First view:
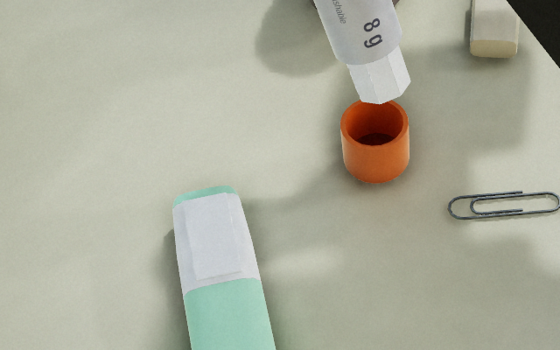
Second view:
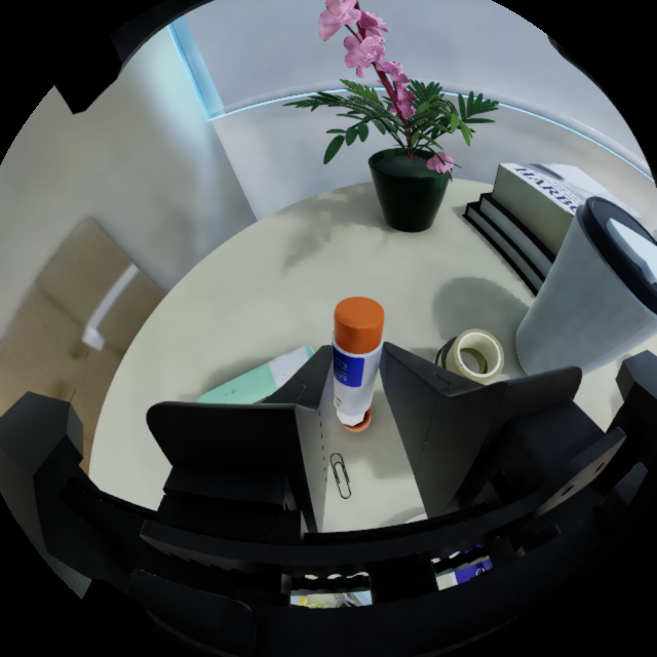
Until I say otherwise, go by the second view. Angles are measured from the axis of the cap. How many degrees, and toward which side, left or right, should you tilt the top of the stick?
8 degrees, left

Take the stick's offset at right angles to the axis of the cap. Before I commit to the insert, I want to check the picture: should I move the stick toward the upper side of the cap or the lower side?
Move it toward the upper side in the picture.

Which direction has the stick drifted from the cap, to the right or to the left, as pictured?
It has drifted to the left.

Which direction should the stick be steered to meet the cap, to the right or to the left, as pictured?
It should be steered to the right.

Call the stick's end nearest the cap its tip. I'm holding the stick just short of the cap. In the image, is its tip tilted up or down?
Down

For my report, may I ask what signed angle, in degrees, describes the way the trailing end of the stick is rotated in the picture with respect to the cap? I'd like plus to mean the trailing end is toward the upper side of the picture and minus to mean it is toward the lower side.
+15°
